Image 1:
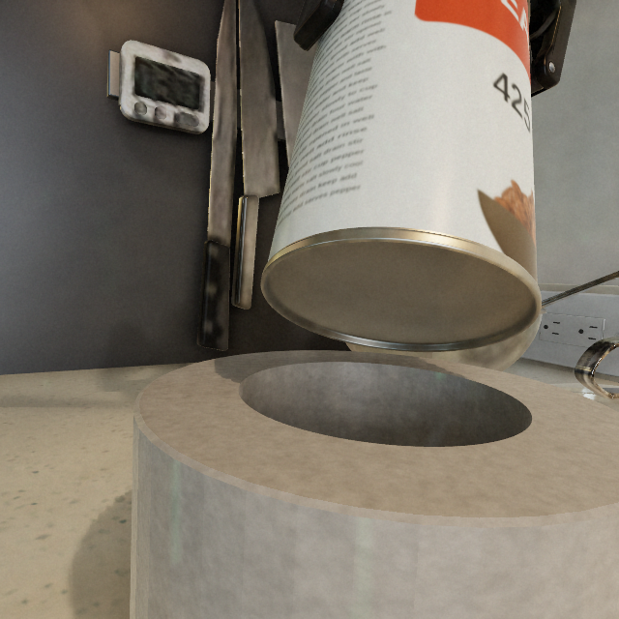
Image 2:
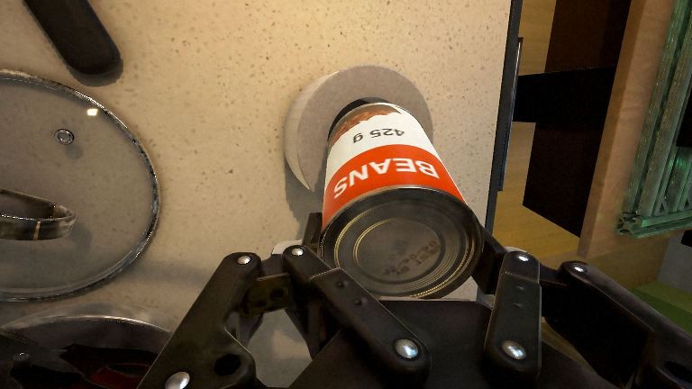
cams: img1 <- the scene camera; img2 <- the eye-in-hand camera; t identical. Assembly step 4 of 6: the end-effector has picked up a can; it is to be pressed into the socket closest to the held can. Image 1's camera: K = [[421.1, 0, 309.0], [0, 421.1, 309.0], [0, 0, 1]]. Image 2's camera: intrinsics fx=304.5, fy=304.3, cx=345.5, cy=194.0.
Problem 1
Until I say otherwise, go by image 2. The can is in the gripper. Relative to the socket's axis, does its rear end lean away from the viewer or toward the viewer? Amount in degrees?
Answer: 15 deg toward
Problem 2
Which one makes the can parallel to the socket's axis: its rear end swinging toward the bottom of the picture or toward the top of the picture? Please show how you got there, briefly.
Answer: Leading end at (376,151)
50 mm back along its center line: (384,186)
If it were straight, that would be at (413,161)
The difference has a component of 31.1 px toward the bottom of the picture
At about 1.62 px/mm, that's 31.1 / 1.62 = 19.2 mm
Its rear end leans asin(19.2 / 50) = 23° that way, so its leading end points toward the top of the picture
=> up
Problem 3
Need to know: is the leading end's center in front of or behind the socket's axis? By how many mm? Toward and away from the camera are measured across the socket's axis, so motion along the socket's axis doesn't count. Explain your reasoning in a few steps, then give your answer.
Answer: Image 2: leading end at (376,151), socket at (370,144)
Image 1: leading end at (390,311), socket at (377,390)
Let g be the gap along the axis, d the offset away from image 2's camera, and s the offset downward in image 2
s ≈ 3.8 mm
In image 2 it looks 5.6 mm out along the axis: 0.44 g + 0.9 d - 0.02 s = 5.6
In image 1 it looks 22.5 mm out along the axis: 0.97 g - 0.11 d + 0.23 s = 22.5
Solving: g = 21.8 mm, d = -4.4 mm
=> 4.4 mm in front
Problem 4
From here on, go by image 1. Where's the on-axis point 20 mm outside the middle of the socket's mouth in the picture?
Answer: (382,318)
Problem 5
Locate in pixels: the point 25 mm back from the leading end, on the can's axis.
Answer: (398,235)
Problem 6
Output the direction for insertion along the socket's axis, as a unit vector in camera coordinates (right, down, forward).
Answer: [-0.05, 1.00, 0.08]
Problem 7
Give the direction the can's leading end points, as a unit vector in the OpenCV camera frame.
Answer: [-0.16, 0.92, -0.36]
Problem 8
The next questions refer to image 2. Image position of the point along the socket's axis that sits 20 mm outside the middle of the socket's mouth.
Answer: (381,147)
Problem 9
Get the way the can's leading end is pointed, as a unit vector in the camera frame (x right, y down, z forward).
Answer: [-0.01, -0.55, 0.84]
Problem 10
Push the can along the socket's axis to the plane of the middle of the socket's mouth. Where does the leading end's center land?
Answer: (365,148)
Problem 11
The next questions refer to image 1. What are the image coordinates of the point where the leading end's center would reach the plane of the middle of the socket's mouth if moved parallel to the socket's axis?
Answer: (385,386)
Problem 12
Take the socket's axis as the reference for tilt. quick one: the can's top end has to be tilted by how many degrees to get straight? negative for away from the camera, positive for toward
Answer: +27°
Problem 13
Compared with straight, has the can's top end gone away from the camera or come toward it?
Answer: Away
